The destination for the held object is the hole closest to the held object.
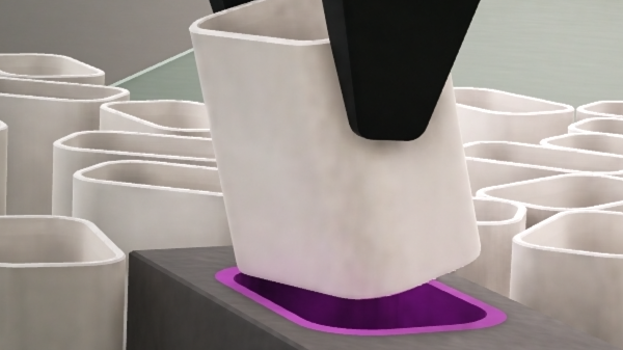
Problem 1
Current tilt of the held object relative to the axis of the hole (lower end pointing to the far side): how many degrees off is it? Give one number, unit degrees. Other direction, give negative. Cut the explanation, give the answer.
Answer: 6
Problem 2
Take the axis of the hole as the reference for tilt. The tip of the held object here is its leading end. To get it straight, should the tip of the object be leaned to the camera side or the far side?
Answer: Lean it 6° to the camera side.
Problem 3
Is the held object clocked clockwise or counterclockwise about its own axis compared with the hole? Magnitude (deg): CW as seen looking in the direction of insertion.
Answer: counterclockwise, 12°
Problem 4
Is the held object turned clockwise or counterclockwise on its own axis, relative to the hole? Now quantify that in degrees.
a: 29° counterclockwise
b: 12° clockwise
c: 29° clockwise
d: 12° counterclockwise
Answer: d
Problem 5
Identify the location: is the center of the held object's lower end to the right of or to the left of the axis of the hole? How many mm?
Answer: left, 0.2 mm
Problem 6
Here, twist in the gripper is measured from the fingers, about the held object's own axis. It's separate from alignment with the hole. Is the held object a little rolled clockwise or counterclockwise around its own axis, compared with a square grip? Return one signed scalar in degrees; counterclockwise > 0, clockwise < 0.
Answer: 13
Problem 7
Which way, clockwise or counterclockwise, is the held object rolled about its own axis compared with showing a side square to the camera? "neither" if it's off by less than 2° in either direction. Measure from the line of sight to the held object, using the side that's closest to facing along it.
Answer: counterclockwise
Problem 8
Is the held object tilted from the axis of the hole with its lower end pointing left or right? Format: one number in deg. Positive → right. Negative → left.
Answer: 13
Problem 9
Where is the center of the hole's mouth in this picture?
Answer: (357, 295)
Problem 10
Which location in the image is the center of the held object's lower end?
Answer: (358, 261)
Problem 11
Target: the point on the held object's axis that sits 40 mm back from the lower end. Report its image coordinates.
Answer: (313, 25)
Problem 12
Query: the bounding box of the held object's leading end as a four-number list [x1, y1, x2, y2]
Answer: [237, 225, 481, 301]
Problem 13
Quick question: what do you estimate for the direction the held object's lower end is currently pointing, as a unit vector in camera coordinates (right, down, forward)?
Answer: [0.16, 0.95, 0.28]
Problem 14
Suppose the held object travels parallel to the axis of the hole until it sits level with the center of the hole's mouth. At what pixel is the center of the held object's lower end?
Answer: (356, 295)
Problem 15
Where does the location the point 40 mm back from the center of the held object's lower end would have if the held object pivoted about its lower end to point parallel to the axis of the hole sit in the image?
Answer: (368, 18)
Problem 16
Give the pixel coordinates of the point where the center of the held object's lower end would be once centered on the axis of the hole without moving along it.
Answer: (359, 261)
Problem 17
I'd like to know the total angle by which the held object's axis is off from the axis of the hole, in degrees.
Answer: 14°
